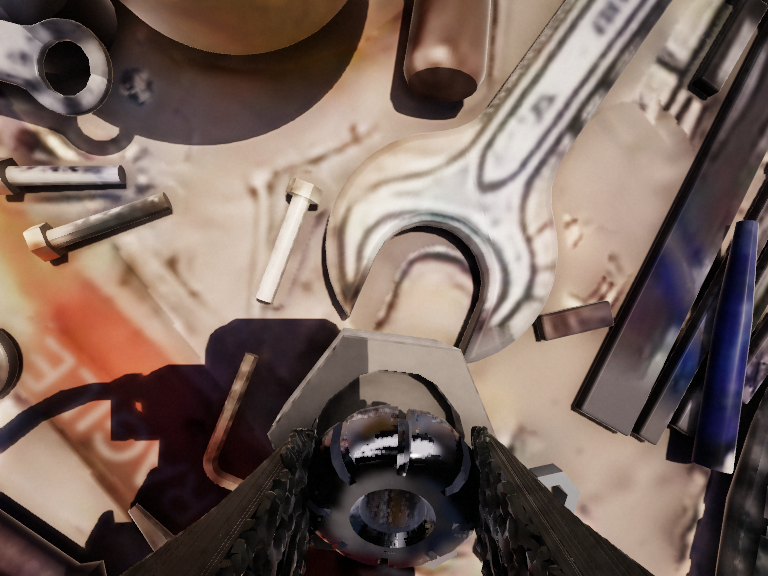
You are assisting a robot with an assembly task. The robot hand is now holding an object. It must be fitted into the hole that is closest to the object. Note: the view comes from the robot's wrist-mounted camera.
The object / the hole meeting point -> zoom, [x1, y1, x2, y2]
[230, 286, 520, 576]
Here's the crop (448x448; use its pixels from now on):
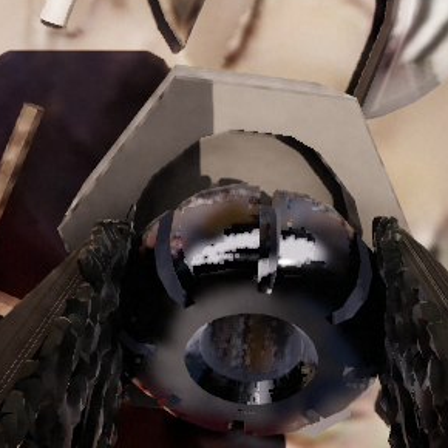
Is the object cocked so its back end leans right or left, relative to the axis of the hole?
Left
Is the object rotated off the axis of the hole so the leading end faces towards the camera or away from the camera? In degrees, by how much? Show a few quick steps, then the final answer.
Leading end at (252, 269)
10 mm back along its center line: (251, 325)
If it were straight, that would be at (260, 297)
The difference has a component of 27.2 px away from the camera
At about 7.05 px/mm, that's 27.2 / 7.05 = 3.9 mm
Its back end leans asin(3.9 / 10) = 23° that way, so its leading end points towards the camera
Answer: 23° towards
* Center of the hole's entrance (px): (246, 249)
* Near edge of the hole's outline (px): (210, 134)
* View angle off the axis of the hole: 20°
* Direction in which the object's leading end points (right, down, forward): [0.03, -0.41, 0.91]
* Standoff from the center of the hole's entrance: 9.3 mm
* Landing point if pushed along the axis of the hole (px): (245, 249)
